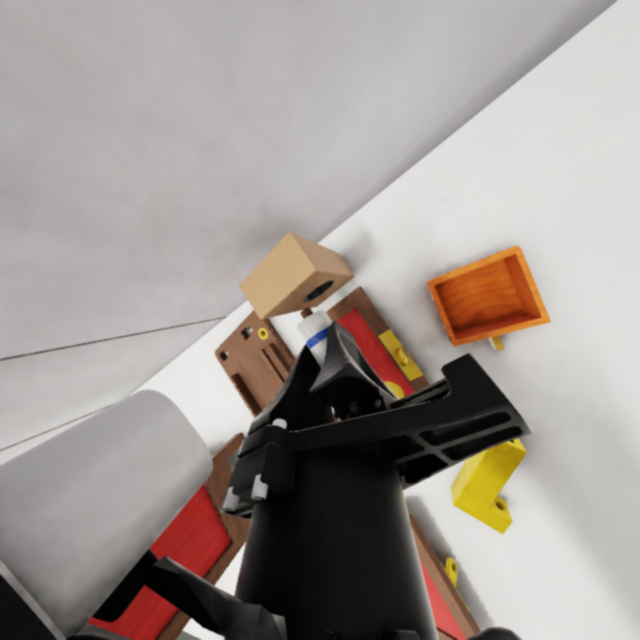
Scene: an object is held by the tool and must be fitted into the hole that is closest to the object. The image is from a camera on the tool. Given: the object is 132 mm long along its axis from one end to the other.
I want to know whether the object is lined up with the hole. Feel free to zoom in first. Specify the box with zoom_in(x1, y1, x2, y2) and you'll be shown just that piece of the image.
zoom_in(250, 240, 360, 350)
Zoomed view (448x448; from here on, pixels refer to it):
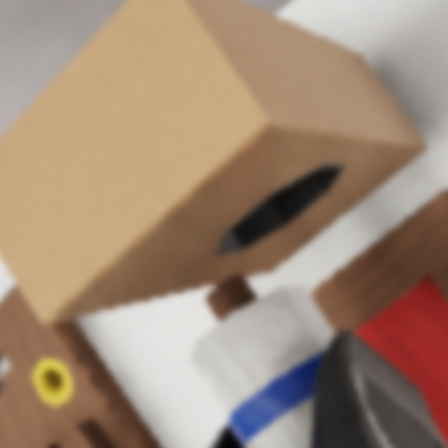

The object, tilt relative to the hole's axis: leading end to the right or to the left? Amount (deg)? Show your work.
Leading end at (223, 287)
20 mm back along its center line: (279, 374)
If it were straight, that would be at (281, 373)
The difference has a component of 2.0 px to the left
At about 5.29 px/mm, that's 2.0 / 5.29 = 0.4 mm
Its back end leans asin(0.4 / 20) = 1° that way, so its leading end points to the right
Answer: right, 1 degree

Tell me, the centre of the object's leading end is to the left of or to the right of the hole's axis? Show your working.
Leading end at (223, 287), hole at (280, 210)
Gap along the axis ≈ 6.3 mm
Pushed straight in, it lands at (205, 260)
Its miss has a component of 89.6 px to the left
Scale that way ≈ 5.18 px/mm
Offset = 89.6 / 5.18 = 17.3 mm
Answer: left
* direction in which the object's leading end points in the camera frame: [-0.53, -0.83, 0.18]
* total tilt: 4 degrees
